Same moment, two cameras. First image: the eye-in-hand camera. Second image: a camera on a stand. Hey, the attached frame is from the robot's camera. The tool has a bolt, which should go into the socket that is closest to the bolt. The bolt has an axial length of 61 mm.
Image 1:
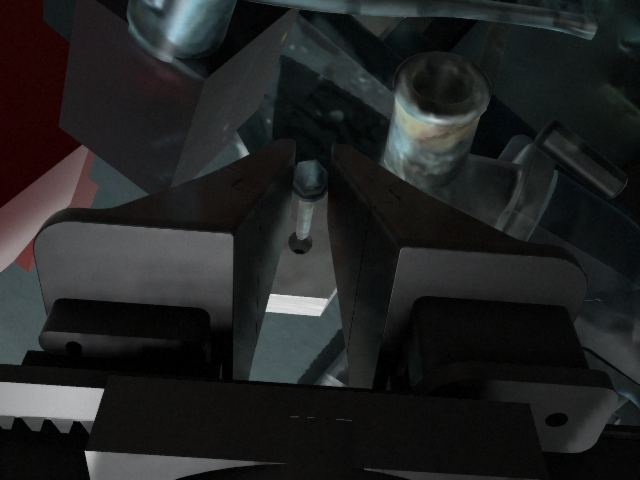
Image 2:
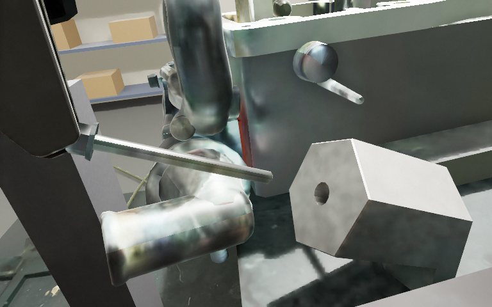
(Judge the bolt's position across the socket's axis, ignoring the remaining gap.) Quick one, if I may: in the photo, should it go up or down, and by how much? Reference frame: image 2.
Down, 2 mm
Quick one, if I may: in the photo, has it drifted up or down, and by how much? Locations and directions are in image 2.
Up, 2 mm
